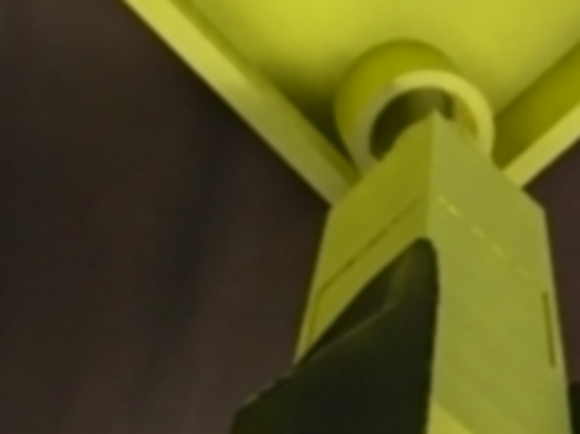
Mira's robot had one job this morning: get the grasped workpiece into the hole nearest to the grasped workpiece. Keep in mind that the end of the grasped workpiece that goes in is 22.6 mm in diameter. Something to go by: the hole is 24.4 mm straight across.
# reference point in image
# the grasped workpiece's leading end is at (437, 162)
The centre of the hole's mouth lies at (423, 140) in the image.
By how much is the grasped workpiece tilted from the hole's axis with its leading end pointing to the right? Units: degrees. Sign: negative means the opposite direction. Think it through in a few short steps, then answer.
Leading end at (437, 162)
30 mm back along its center line: (434, 220)
If it were straight, that would be at (473, 217)
The difference has a component of 38.0 px to the left
At about 5.05 px/mm, that's 38.0 / 5.05 = 7.5 mm
Its tail end leans asin(7.5 / 30) = 14° that way, so its leading end points to the right
Answer: 14
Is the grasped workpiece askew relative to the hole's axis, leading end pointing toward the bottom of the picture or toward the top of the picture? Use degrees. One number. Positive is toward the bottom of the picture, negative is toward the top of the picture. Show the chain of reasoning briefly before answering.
Leading end at (437, 162)
30 mm back along its center line: (434, 220)
If it were straight, that would be at (473, 217)
The difference has a component of 2.7 px toward the bottom of the picture
At about 4.76 px/mm, that's 2.7 / 4.76 = 0.6 mm
Its tail end leans asin(0.6 / 30) = 1° that way, so its leading end points toward the top of the picture
Answer: -1
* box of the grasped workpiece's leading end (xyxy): [389, 117, 486, 205]
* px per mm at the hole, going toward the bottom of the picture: 4.3
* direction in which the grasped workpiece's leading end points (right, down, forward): [0.08, -0.45, 0.89]
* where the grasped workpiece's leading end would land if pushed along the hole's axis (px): (424, 143)
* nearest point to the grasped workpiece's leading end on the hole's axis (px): (436, 159)
